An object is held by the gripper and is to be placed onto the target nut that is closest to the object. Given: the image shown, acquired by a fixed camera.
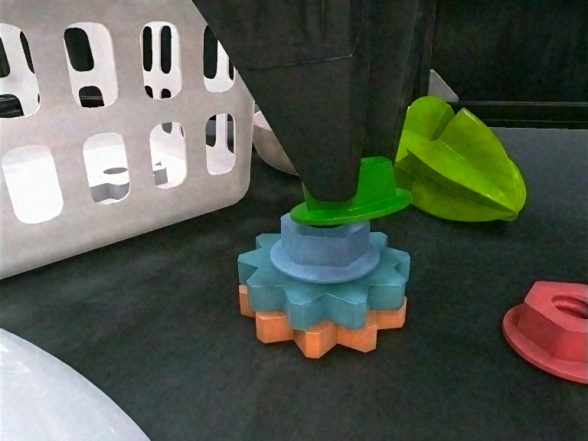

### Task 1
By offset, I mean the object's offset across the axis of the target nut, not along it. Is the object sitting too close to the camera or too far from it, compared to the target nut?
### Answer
Too close

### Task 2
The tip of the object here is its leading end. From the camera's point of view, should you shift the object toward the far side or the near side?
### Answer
The far side

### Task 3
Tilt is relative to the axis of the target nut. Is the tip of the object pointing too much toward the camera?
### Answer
Yes

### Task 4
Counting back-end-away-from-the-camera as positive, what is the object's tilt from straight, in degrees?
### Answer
9.5 degrees

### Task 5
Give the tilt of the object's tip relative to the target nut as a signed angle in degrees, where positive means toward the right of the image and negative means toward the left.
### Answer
+10.1°

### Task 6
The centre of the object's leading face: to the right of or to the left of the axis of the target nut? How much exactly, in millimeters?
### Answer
7.3 mm right

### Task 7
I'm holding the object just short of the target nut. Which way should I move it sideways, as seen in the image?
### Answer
Left.
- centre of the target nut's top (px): (325, 219)
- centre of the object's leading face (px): (350, 208)
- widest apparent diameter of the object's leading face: 123 px
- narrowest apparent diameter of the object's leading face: 27 px
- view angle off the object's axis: 77.1°
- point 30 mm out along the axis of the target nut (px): (325, 118)
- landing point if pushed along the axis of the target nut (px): (349, 228)
